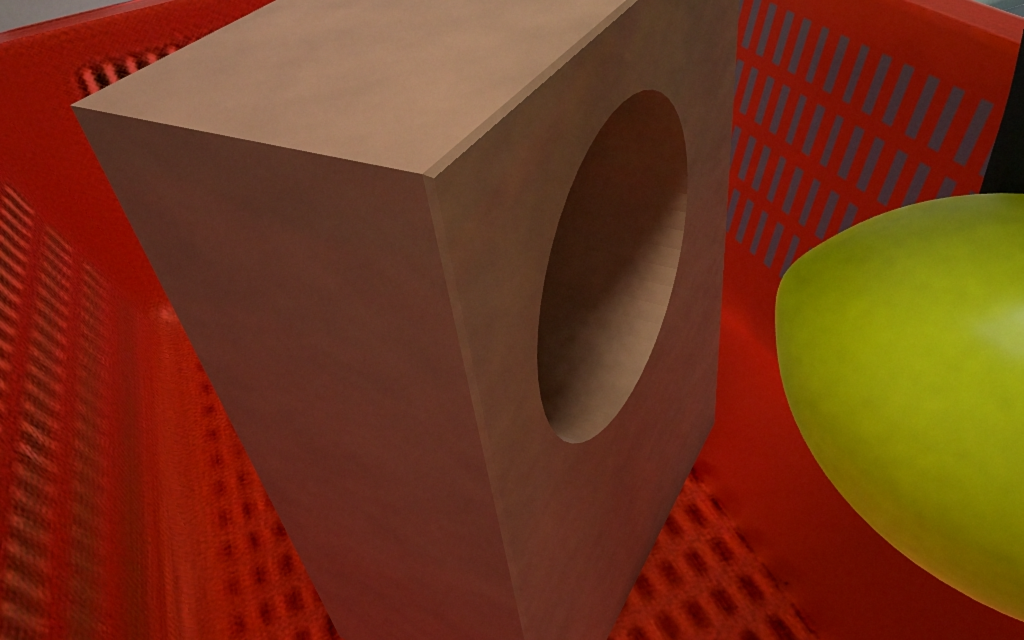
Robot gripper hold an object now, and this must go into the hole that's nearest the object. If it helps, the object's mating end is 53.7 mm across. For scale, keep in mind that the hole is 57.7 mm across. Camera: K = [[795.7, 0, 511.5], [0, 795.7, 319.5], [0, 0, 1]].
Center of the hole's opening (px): (623, 272)
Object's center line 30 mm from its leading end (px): (985, 378)
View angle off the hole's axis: 70 degrees
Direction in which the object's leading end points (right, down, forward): [-0.83, -0.48, 0.27]
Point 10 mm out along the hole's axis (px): (682, 286)
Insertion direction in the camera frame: [-0.86, -0.24, 0.45]
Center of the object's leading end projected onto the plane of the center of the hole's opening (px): (628, 242)
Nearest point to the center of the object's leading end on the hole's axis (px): (776, 308)
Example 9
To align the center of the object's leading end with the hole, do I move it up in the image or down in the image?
Down
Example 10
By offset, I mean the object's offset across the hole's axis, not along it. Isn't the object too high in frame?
Yes
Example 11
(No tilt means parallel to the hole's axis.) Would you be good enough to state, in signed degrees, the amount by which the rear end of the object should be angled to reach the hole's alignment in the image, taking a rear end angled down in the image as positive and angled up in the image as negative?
-15°
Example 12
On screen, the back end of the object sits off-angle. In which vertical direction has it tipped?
Down
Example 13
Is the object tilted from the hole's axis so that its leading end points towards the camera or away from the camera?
Towards
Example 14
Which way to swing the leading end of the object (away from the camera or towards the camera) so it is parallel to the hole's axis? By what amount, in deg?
Away, 9 degrees
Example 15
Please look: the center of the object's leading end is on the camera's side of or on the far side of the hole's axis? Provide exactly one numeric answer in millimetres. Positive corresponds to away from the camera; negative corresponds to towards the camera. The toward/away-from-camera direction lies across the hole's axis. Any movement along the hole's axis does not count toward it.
-1.1
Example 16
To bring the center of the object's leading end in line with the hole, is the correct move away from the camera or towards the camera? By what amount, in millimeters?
Away, 1.1 mm
